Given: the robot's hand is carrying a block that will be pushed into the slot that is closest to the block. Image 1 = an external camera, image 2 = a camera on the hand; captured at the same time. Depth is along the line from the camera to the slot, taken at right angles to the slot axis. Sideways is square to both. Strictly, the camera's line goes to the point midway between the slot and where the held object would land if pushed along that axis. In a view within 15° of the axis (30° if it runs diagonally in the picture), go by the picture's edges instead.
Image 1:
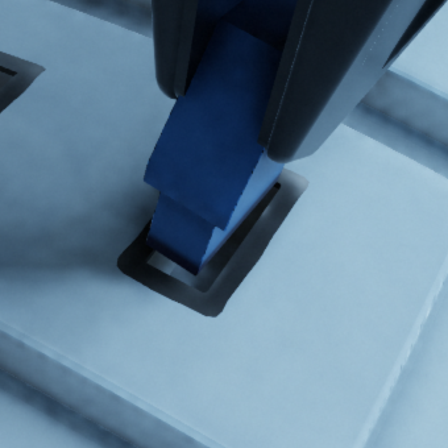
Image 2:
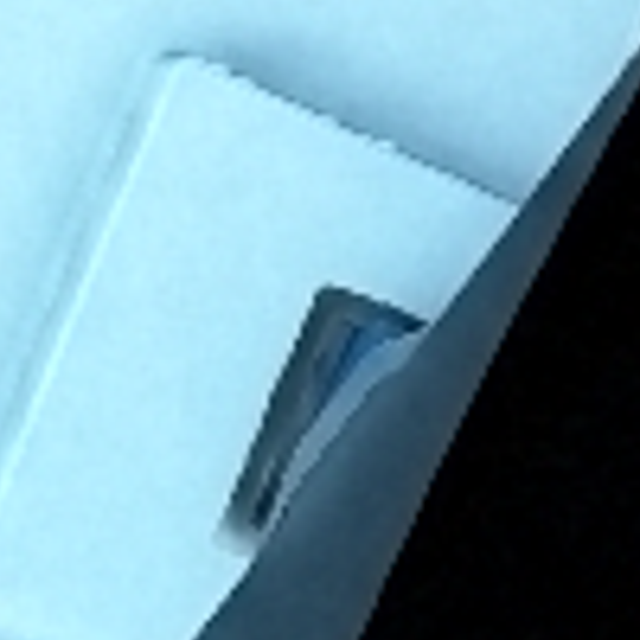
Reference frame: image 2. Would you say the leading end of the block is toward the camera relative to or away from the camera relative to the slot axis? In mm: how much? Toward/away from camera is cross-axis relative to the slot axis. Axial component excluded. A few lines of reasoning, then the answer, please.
Image 2: leading end at (340, 441), slot at (329, 436)
Image 1: leading end at (215, 209), slot at (216, 220)
Let g be the gap along the axis, d the offset away from image 2's camera, and s the offset downward in image 2
s ≈ 0.0 mm
In image 2 it looks 1.0 mm out along the axis: 0.36 g + 0.93 d = 1.0
In image 1 it looks 1.1 mm out along the axis: 0.67 g + 0.31 d + 0.67 s = 1.1
Solving: g = 1.4 mm, d = 0.5 mm
Answer: away, 0.5 mm

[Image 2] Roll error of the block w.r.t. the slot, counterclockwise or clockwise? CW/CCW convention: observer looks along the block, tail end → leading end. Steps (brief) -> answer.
Across its leading end, its midline runs from (292, 538) to (387, 343)
Matched to the slot, that would run from (297, 540) to (382, 341)
So it's rolled about 3° clockwise
Answer: clockwise

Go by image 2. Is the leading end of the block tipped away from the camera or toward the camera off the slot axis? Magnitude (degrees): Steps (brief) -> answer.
Leading end at (340, 441)
10 mm back along its center line: (369, 463)
If it were straight, that would be at (380, 464)
The difference has a component of 9.6 px toward the camera
At about 11.7 px/mm, that's 9.6 / 11.7 = 0.8 mm
Its tail end leans asin(0.8 / 10) = 5° that way, so its leading end points away from the camera
Answer: away, 5°
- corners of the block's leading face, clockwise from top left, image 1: (231, 151), (278, 180), (195, 276), (144, 243)
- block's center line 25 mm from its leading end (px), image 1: (279, 31)
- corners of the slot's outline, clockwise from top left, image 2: (334, 314), (410, 346), (324, 554), (246, 526)
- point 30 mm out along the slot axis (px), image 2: (465, 511)
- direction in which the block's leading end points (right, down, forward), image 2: [-0.27, 0.05, 0.96]
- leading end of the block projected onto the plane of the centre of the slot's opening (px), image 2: (334, 438)
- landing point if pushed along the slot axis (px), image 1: (213, 218)
